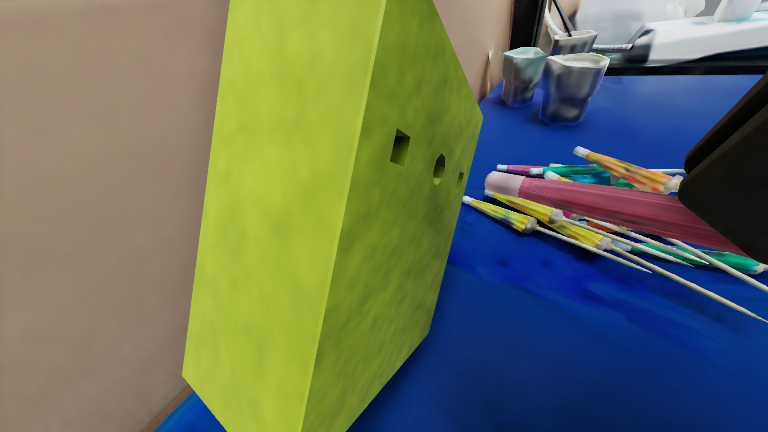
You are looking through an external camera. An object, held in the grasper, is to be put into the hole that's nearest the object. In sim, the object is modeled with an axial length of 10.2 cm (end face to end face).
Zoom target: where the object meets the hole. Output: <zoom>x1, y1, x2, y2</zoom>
<zoom>400, 60, 650, 310</zoom>
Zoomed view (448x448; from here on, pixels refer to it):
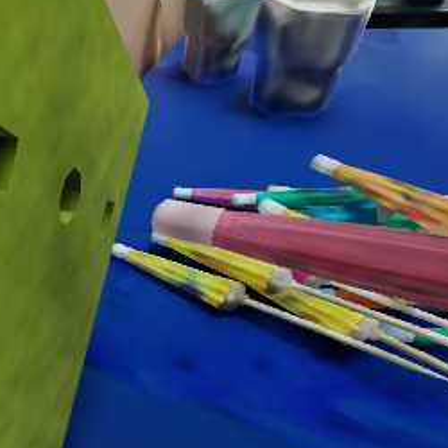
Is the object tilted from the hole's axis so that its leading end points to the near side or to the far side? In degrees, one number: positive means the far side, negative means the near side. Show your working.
If it were straight, the object would be seen about 81° from end-on
It's seen about 69° from end-on
Its tail end leans 81 - 69 = 12° to the near side, so its leading end points to the far side
So: 12
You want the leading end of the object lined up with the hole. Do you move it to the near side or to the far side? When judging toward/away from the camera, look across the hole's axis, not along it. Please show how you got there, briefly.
Leading end at (156, 216), hole at (70, 196)
Gap along the axis ≈ 15.5 mm
Pushed straight in, it lands at (52, 199)
Its miss has a component of 17.5 px to the near side
Scale that way ≈ 2.14 px/mm
Offset = 17.5 / 2.14 = 8.2 mm
So: Far side
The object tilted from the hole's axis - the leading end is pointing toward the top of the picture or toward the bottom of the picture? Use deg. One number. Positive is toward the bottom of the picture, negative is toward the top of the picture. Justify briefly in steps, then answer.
Leading end at (156, 216)
20 mm back along its center line: (333, 251)
If it were straight, that would be at (334, 245)
The difference has a component of 5.4 px toward the bottom of the picture
At about 9.12 px/mm, that's 5.4 / 9.12 = 0.6 mm
Its tail end leans asin(0.6 / 20) = 2° that way, so its leading end points toward the top of the picture
So: -2
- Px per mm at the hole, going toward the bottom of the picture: 6.0
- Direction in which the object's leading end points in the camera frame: [-0.71, -0.29, 0.65]
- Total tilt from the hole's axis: 12°
